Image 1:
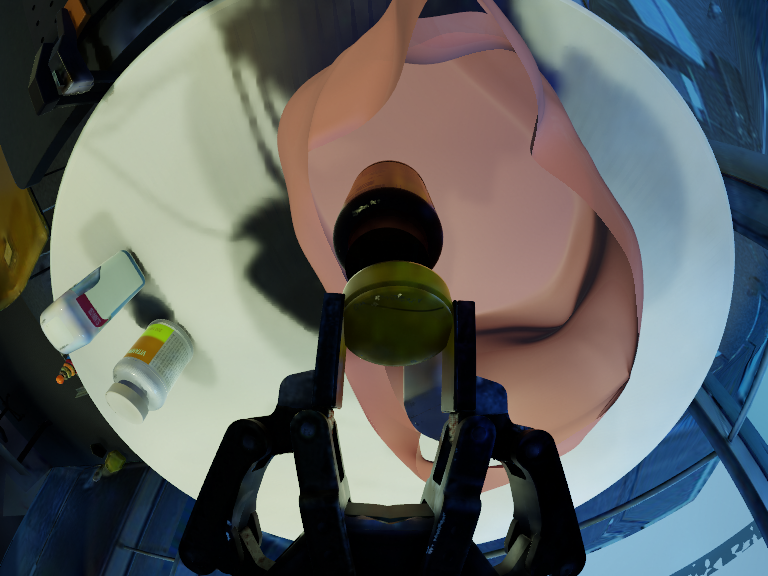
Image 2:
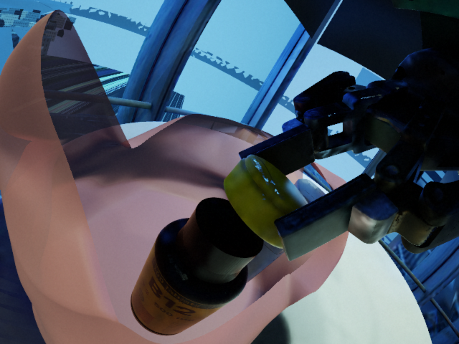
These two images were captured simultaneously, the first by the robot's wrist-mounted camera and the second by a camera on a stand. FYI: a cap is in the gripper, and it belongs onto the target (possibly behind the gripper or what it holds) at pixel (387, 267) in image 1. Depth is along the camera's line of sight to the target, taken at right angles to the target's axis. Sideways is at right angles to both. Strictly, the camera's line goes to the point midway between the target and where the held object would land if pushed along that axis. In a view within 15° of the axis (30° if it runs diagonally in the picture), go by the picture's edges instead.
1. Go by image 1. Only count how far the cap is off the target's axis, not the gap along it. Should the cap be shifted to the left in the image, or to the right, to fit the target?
It should be shifted to the left.
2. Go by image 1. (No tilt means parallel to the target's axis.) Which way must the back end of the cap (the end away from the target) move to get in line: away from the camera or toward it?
Toward it
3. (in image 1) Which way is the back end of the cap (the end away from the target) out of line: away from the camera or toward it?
Away from the camera
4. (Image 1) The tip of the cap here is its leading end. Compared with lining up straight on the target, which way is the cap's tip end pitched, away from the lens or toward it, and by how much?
Toward the lens, 12°
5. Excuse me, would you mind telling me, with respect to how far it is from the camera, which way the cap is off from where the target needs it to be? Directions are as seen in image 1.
Too far from the camera
